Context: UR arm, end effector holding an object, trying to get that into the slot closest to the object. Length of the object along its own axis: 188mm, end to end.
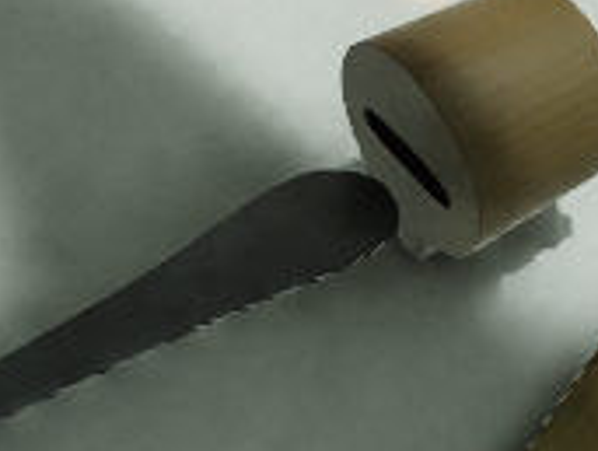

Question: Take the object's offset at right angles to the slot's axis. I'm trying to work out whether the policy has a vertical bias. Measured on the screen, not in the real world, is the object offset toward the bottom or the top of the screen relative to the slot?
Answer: Bottom
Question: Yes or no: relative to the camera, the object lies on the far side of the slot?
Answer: Yes
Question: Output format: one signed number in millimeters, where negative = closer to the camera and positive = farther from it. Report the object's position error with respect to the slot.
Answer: 6.1
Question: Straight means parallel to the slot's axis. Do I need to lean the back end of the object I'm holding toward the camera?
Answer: No.
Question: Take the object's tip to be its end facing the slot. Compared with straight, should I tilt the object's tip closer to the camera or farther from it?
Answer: Closer to the camera.
